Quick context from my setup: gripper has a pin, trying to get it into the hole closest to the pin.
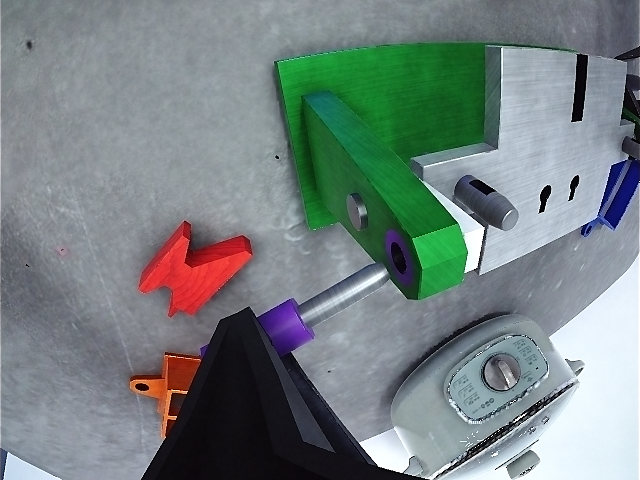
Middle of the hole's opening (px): (398, 258)
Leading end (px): (385, 269)
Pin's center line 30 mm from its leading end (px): (300, 319)
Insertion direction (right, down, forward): [0.95, -0.29, 0.13]
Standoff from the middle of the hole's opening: 4.1 mm
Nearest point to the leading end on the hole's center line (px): (386, 262)
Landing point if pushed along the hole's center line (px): (398, 265)

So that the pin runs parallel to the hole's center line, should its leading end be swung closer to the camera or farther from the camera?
Farther

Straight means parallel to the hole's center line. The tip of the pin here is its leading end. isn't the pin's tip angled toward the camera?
yes

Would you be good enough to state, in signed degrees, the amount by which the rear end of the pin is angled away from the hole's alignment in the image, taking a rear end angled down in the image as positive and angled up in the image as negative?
+12°

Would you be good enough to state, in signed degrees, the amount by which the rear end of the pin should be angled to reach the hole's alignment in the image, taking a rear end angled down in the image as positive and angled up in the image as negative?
-12°

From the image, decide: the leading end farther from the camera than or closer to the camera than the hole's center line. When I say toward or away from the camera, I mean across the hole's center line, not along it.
Farther

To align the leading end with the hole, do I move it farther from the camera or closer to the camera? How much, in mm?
Closer, 2.7 mm

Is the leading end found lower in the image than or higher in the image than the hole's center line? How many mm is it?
Lower, 2.0 mm
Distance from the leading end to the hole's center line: 3.3 mm
